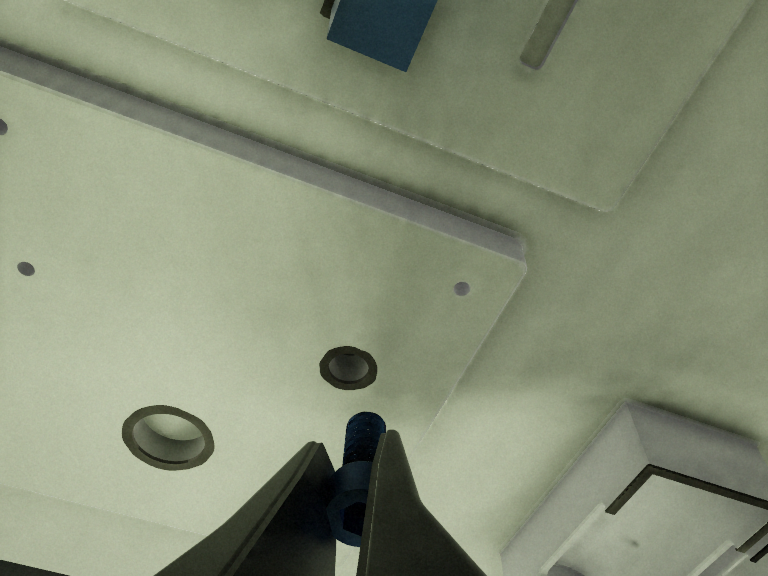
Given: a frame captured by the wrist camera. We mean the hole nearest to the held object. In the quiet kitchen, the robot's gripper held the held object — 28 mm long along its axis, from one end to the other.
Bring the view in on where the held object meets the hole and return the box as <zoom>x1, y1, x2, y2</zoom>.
<zoom>220, 290, 490, 560</zoom>
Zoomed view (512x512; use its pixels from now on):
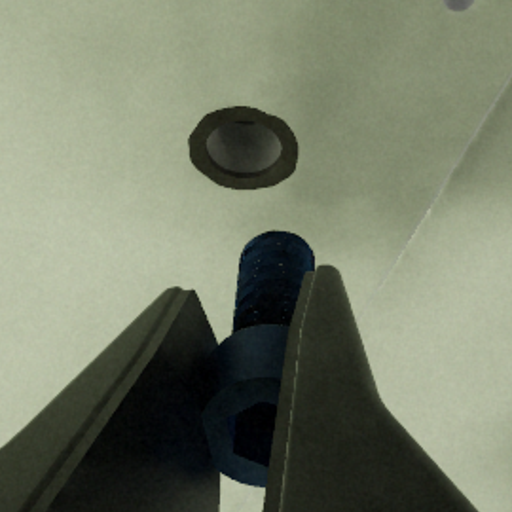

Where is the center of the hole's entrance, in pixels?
[243, 149]

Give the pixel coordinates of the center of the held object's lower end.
[277, 259]

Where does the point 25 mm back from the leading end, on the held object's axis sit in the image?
[268, 411]

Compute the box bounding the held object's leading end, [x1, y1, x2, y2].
[239, 227, 314, 291]

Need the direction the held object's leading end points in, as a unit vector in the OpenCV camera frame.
[0.01, -0.38, 0.92]

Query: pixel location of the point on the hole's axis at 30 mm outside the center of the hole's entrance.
[226, 354]

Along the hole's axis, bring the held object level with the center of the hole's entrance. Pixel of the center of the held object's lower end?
[280, 184]

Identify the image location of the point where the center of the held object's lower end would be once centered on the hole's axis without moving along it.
[237, 224]

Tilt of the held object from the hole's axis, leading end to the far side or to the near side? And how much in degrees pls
far side, 12.1°

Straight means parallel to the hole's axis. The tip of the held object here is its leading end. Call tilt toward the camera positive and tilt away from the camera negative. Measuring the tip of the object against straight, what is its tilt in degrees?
-12.1°

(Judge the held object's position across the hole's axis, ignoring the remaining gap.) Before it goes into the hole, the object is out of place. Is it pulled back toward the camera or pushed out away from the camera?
Pushed out

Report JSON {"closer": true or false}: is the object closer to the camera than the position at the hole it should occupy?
{"closer": false}

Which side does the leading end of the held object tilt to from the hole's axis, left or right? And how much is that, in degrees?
right, 0.6°

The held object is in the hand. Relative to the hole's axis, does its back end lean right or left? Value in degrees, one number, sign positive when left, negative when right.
0.6

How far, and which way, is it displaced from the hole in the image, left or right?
5 mm right

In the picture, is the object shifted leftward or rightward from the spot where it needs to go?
It's shifted rightward.

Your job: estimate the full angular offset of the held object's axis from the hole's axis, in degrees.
12.1°
